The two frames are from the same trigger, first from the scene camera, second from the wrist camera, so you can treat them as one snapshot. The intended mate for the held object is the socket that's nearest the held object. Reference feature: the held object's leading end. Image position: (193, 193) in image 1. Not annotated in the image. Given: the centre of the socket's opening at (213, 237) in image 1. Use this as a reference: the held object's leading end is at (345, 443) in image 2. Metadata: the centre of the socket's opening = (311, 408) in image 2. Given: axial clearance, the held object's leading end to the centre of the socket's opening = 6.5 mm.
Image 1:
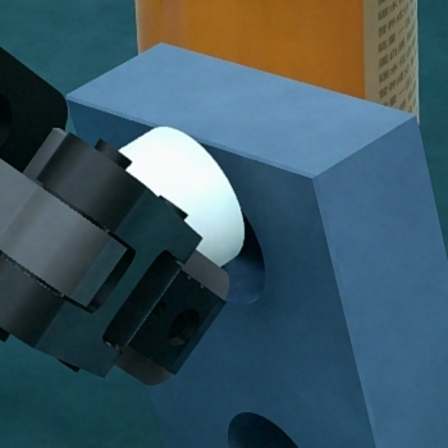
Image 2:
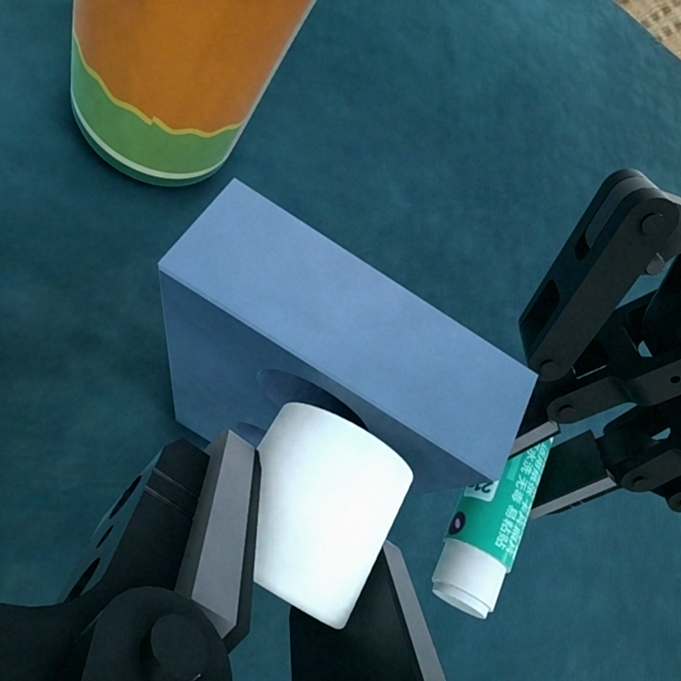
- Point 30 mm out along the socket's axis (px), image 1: (78, 319)
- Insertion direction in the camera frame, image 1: [0.73, -0.46, 0.50]
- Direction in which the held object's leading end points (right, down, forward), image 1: [0.72, -0.49, 0.49]
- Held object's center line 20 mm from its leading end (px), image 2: (285, 555)
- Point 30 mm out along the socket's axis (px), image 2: (227, 550)
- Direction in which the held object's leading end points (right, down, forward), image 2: [0.47, -0.78, 0.41]
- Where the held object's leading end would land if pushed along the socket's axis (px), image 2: (362, 412)
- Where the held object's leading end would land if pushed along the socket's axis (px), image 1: (222, 176)
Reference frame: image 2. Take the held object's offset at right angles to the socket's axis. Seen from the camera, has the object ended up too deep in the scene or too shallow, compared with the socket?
Too shallow
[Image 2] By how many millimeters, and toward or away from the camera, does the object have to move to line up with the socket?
12.7 mm away from the camera.
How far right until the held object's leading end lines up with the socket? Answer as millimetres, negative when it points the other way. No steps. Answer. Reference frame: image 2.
-8.7
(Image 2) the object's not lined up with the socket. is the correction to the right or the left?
to the left
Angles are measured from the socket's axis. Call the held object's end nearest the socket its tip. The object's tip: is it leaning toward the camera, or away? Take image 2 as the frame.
toward
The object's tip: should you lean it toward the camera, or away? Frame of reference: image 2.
away
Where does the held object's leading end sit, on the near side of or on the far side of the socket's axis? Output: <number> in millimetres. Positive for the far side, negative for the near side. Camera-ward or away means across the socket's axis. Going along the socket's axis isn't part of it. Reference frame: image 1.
-13.1
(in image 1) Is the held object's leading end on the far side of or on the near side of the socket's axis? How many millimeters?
Near side, 13.1 mm
